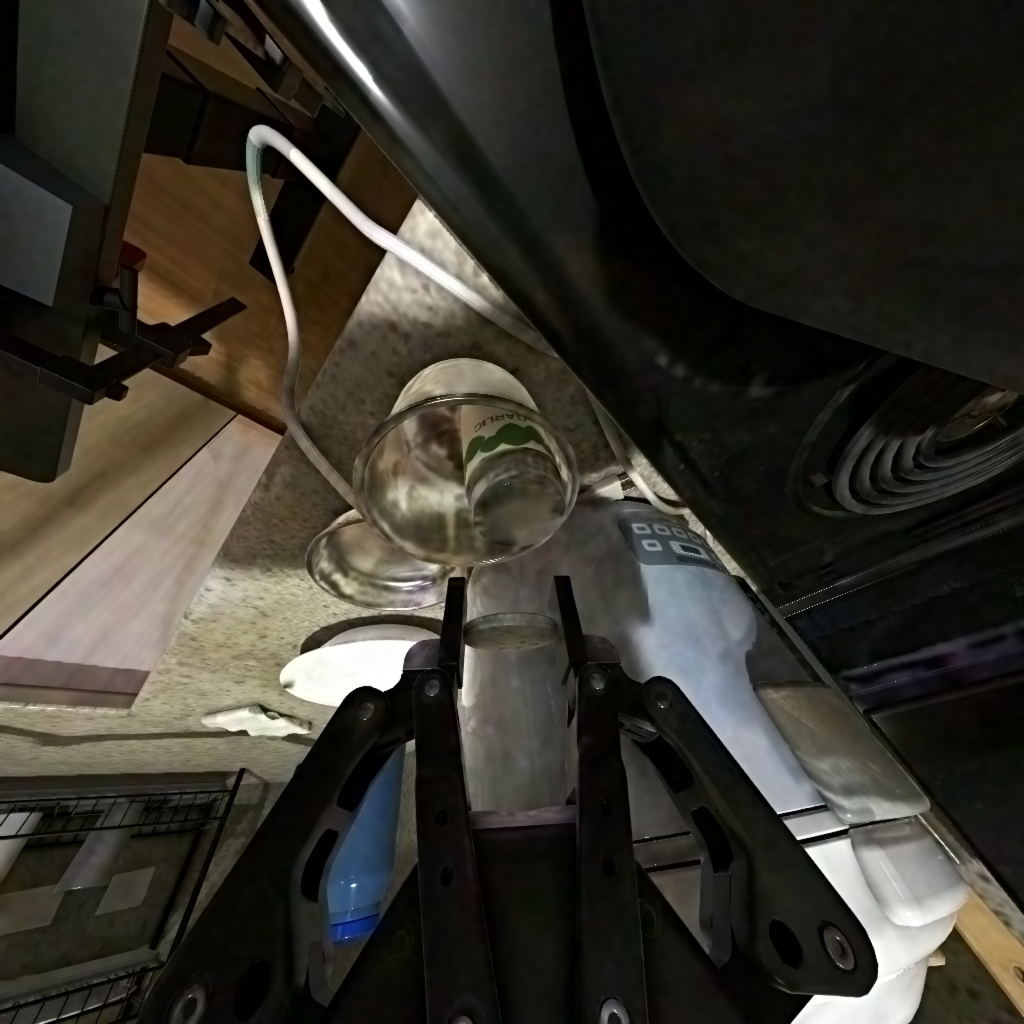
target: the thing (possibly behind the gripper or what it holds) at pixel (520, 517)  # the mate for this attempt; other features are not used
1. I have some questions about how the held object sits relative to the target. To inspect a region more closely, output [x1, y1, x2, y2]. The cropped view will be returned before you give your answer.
[370, 420, 670, 720]
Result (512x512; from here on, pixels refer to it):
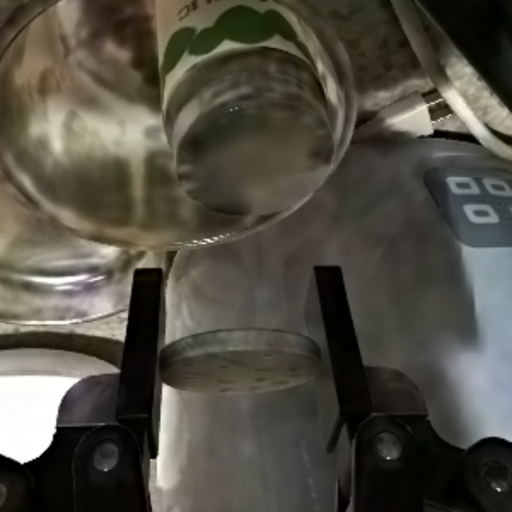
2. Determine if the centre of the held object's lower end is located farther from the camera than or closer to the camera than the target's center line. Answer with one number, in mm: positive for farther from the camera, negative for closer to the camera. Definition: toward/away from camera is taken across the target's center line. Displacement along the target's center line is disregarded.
27.0
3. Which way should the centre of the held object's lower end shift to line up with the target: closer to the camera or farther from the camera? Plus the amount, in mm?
Closer, 27.0 mm
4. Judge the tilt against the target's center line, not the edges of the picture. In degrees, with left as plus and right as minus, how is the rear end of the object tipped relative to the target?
+5°
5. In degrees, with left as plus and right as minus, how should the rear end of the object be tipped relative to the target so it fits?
-5°
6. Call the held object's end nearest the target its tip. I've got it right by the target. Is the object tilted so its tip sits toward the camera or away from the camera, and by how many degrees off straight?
Tip toward the camera, 9°
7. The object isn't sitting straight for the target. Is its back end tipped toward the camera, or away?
Away
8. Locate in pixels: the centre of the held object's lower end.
[239, 353]
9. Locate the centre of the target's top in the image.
[256, 167]
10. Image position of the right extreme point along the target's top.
[336, 153]
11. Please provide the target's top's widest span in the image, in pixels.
163 px
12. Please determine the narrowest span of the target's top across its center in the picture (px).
113 px
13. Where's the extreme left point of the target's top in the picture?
[175, 180]
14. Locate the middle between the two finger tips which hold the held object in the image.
[237, 285]
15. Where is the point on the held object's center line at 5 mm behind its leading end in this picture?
[240, 375]
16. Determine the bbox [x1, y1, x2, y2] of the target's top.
[175, 103, 335, 218]
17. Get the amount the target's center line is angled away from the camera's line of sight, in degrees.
46°
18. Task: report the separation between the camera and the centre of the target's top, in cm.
13.3 cm
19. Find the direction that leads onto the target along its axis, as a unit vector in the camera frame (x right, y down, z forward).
[-0.13, -0.69, 0.71]
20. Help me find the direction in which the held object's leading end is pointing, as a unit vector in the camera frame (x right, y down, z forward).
[-0.05, -0.80, 0.59]
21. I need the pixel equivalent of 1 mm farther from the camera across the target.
2.8
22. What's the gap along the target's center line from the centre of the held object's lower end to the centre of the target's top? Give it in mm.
34.5 mm
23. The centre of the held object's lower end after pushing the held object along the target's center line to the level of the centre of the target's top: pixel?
[224, 238]
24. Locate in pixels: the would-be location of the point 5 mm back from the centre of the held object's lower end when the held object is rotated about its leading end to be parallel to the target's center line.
[241, 374]
